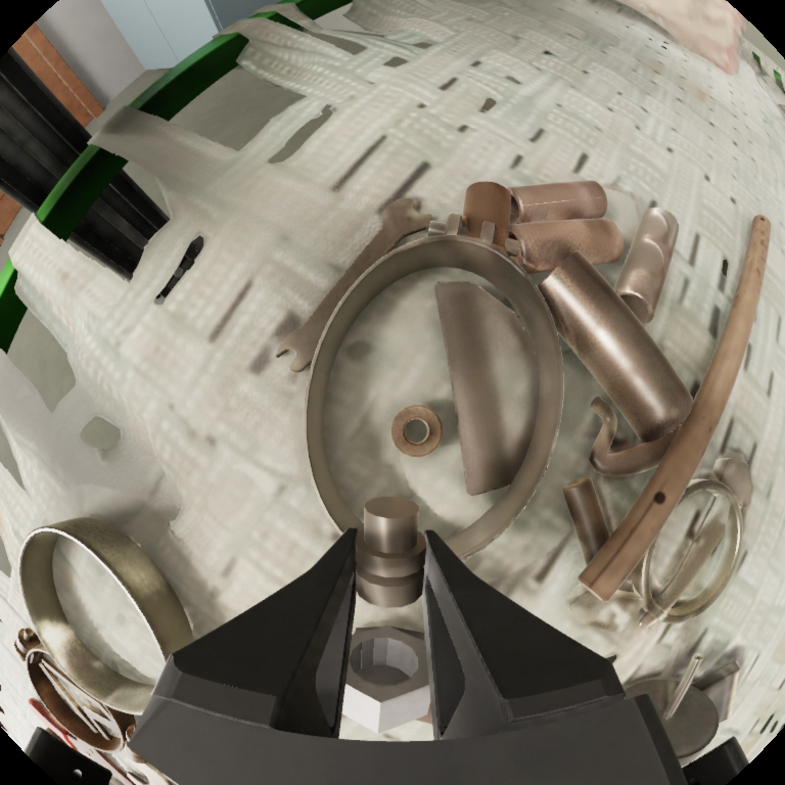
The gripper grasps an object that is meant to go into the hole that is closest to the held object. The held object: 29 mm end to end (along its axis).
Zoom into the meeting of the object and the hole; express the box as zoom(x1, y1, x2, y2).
zoom(230, 460, 510, 740)
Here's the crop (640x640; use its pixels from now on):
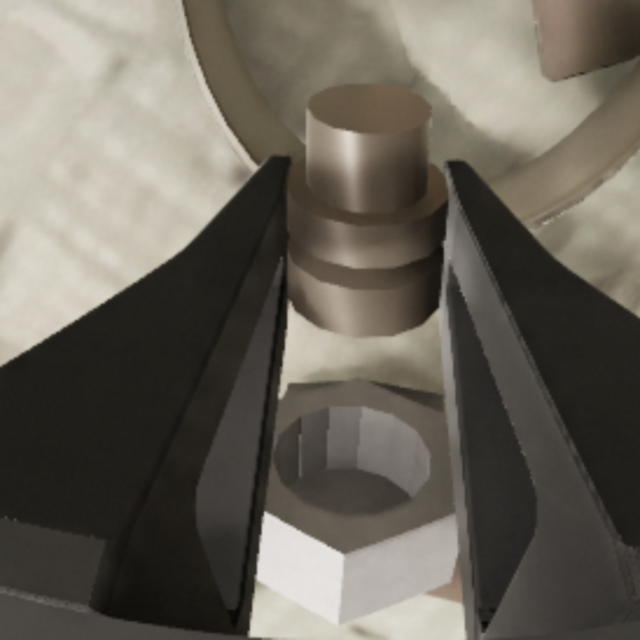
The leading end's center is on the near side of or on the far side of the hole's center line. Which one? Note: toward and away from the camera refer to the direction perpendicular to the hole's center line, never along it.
Far side
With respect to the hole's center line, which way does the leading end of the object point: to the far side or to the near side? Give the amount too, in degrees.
0°
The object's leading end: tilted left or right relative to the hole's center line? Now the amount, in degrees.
Right, 1°
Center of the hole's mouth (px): (352, 457)
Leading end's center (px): (363, 290)
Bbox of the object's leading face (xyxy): [286, 248, 440, 338]
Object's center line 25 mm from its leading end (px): (371, 137)
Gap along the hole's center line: 33 mm
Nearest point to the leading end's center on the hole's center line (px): (363, 308)
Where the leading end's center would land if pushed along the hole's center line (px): (352, 439)
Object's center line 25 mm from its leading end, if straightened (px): (375, 138)
